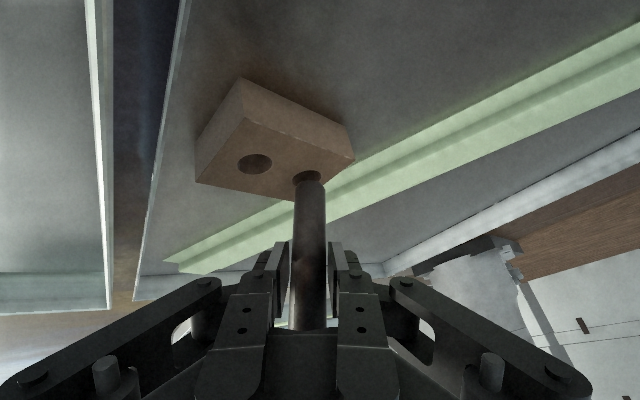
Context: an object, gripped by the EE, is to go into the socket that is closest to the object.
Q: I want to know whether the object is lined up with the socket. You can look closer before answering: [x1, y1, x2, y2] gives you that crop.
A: [170, 130, 350, 310]
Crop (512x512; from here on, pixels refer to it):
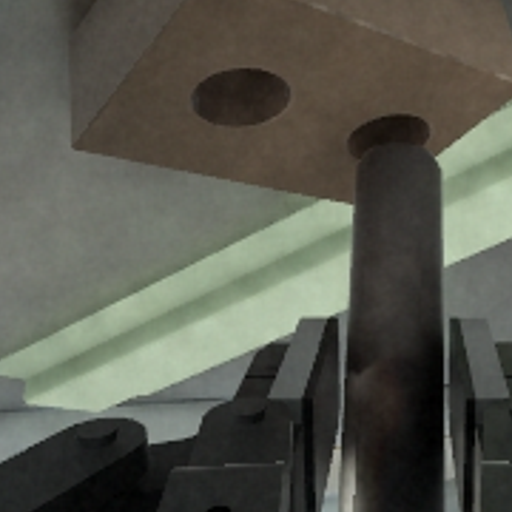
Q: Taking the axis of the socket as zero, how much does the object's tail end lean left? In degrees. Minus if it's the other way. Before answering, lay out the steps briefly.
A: Leading end at (399, 159)
50 mm back along its center line: (393, 406)
If it were straight, that would be at (453, 396)
The difference has a component of 61.0 px left
At about 5.54 px/mm, that's 61.0 / 5.54 = 11.0 mm
Its tail end leans asin(11.0 / 50) = 13° that way, so its leading end points right
=> 13
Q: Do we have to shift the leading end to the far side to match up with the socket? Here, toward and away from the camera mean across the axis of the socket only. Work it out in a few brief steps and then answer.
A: Leading end at (399, 159), socket at (388, 139)
Gap along the axis ≈ 10.7 mm
Pushed straight in, it lands at (389, 116)
Its miss has a component of 21.9 px to the near side
Scale that way ≈ 2.46 px/mm
Offset = 21.9 / 2.46 = 8.9 mm
=> Yes
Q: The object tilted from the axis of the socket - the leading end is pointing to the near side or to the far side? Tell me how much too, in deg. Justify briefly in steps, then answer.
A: If it were straight, the object would be seen about 60° from end-on
It's seen about 64° from end-on
Its tail end leans 64 - 60 = 4° to the far side, so its leading end points to the near side
=> 4° to the near side
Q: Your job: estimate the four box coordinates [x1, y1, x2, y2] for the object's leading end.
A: [359, 141, 438, 176]
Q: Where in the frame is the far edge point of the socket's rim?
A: (393, 160)
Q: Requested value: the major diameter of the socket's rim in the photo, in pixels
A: 85
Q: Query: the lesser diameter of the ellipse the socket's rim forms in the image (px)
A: 44
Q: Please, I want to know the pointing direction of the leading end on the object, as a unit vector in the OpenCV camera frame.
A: [0.01, -0.92, 0.40]
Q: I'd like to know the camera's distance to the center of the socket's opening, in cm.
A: 18.6 cm
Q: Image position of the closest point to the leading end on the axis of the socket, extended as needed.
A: (398, 180)
